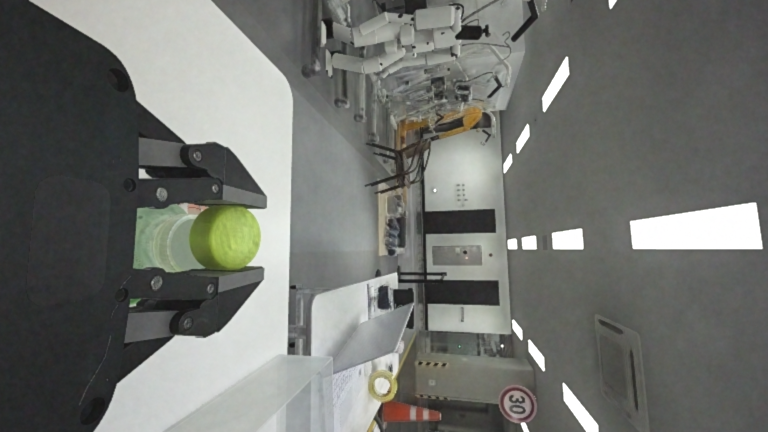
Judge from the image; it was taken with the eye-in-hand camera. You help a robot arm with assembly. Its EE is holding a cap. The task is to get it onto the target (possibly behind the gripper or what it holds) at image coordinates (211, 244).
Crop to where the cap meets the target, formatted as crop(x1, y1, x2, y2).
crop(160, 180, 290, 310)
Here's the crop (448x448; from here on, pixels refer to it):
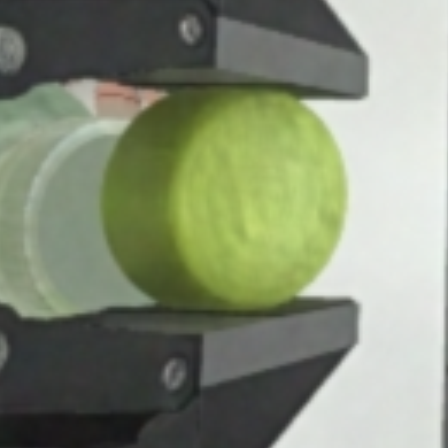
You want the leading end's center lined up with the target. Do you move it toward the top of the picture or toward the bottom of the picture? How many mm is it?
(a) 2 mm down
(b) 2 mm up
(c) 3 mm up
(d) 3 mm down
d
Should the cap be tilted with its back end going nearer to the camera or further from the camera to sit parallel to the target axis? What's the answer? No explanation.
Further
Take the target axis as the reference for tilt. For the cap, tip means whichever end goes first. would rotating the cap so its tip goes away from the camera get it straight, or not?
no
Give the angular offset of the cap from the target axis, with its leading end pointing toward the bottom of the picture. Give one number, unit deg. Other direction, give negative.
-1
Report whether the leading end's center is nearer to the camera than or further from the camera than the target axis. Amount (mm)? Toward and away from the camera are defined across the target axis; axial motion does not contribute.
2 mm nearer
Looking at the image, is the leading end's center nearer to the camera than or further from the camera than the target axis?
Nearer
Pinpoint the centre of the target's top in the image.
(178, 223)
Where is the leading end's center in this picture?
(207, 198)
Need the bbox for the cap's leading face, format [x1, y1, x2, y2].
[98, 86, 297, 311]
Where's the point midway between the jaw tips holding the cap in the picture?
(278, 197)
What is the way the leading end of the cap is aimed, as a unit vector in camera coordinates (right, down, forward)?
[-0.92, 0.03, 0.38]
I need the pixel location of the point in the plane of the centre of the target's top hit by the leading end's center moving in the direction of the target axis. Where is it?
(167, 199)
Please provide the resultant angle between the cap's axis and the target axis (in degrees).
10
